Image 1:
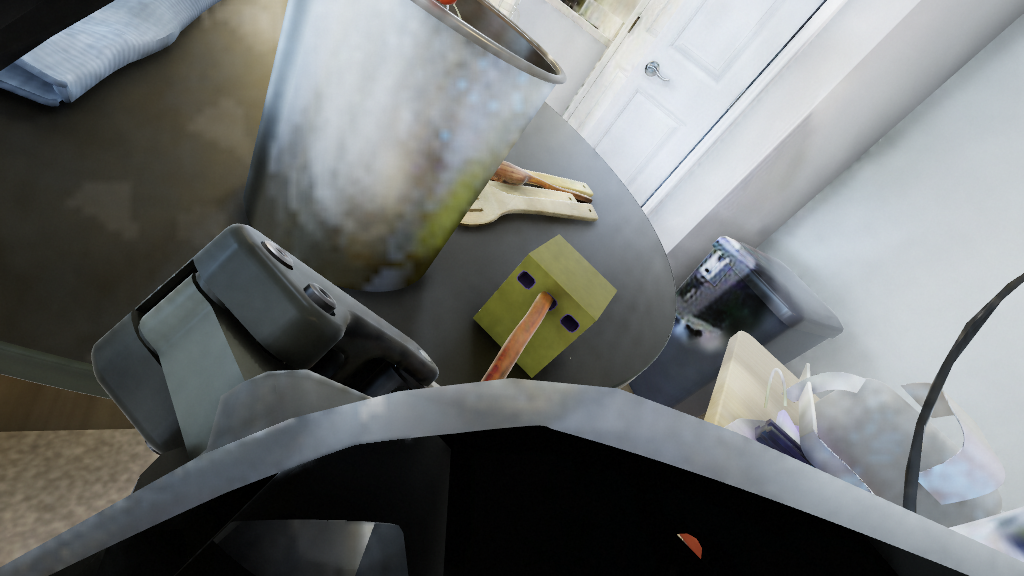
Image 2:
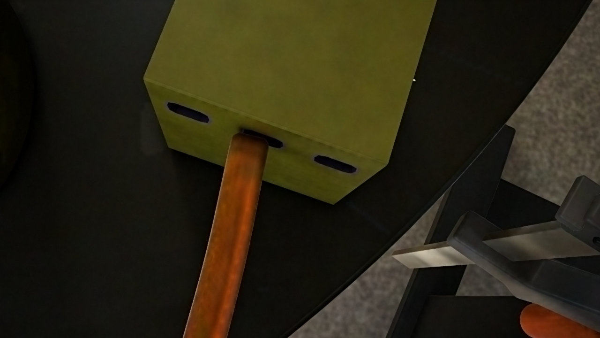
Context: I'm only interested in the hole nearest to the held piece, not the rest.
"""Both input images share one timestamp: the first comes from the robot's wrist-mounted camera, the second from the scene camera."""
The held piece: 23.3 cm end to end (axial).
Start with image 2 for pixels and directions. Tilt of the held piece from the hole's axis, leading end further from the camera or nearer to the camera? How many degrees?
3 deg further
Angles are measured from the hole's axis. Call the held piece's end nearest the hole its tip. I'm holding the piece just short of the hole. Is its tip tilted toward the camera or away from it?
Away from the camera.
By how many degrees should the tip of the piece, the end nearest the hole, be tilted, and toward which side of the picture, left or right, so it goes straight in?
6° to the right
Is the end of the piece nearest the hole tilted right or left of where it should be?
left
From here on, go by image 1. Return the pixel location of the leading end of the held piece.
(545, 297)
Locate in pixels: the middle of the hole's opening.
(547, 301)
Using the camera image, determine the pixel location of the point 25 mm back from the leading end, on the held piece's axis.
(535, 313)
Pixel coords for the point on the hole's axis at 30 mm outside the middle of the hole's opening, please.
(529, 319)
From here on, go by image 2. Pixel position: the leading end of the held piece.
(251, 137)
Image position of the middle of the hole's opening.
(262, 138)
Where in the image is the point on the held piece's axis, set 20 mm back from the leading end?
(233, 215)
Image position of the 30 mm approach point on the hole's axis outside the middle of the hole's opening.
(221, 253)
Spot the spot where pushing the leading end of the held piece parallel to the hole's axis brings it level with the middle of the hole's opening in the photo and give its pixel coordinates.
(252, 133)
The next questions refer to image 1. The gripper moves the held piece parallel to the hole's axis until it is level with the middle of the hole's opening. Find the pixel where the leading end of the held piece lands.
(546, 296)
